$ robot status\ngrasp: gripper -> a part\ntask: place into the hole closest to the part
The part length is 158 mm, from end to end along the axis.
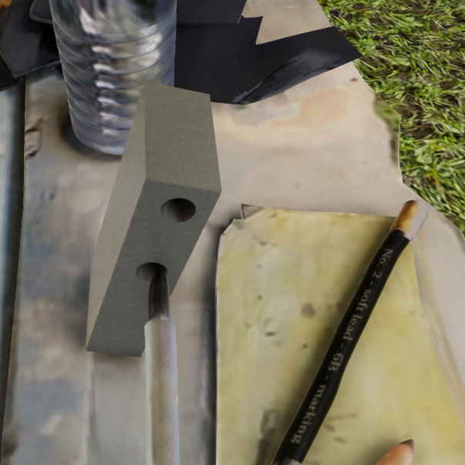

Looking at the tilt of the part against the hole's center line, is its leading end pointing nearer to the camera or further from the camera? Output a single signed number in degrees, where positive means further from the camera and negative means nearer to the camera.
4

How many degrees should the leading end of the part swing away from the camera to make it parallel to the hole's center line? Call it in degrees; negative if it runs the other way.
-4

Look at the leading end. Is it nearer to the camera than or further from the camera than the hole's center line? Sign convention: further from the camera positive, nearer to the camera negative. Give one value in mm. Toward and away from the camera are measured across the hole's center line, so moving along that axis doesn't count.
-2

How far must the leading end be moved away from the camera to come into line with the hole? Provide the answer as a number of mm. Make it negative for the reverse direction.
2
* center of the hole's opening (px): (151, 272)
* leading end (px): (159, 272)
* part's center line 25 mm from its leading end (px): (160, 332)
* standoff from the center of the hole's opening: 2 mm
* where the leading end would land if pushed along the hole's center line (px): (159, 268)
